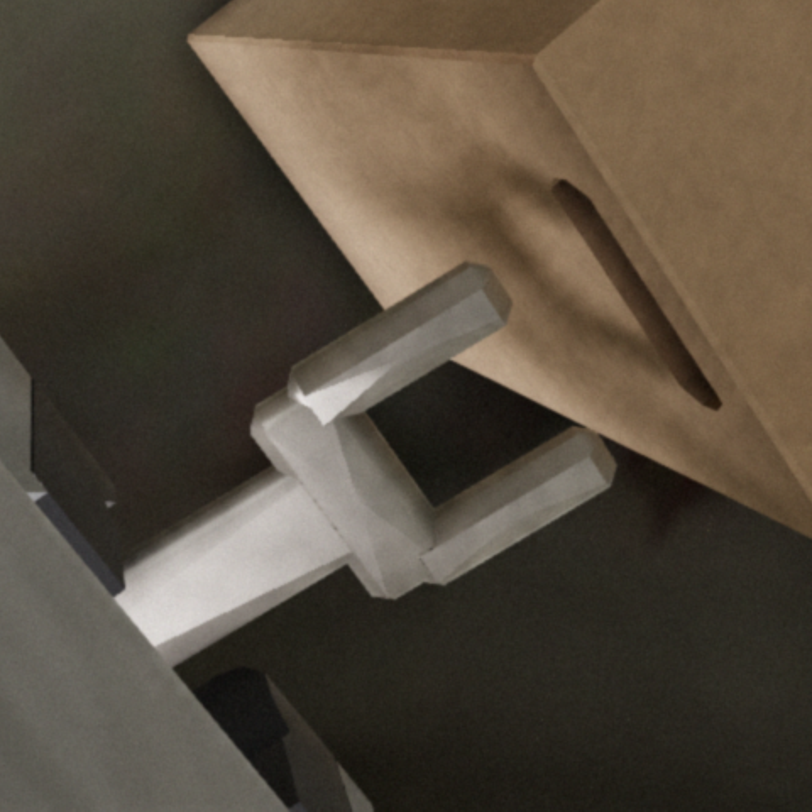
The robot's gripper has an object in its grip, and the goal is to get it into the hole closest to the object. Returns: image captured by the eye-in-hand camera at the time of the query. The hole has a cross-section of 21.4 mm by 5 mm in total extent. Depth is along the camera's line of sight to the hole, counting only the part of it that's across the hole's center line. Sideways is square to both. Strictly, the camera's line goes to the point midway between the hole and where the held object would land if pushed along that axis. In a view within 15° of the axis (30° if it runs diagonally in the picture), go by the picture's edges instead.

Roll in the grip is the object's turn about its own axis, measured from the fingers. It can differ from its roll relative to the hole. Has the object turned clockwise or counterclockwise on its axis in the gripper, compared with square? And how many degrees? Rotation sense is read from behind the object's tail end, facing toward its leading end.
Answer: 0 degrees
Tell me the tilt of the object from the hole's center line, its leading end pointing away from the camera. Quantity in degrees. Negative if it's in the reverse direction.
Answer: -17
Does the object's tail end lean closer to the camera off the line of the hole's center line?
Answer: no
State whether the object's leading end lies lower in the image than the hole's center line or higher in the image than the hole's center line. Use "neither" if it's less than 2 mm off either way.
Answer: neither
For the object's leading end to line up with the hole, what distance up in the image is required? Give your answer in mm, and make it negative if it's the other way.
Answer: 0
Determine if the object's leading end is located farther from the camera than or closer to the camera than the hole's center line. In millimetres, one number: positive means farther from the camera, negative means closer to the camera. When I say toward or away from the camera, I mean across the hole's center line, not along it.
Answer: 0
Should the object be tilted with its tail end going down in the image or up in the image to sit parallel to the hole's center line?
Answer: down
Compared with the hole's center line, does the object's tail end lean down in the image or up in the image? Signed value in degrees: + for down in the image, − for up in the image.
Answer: -12
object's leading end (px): (555, 367)
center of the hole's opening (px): (637, 297)
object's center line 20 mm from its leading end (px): (306, 517)
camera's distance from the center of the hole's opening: 10.1 cm
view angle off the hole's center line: 71 degrees
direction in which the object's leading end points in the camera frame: [0.85, -0.52, -0.06]
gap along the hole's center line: 8 mm
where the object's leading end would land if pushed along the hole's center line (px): (633, 294)
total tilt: 21 degrees
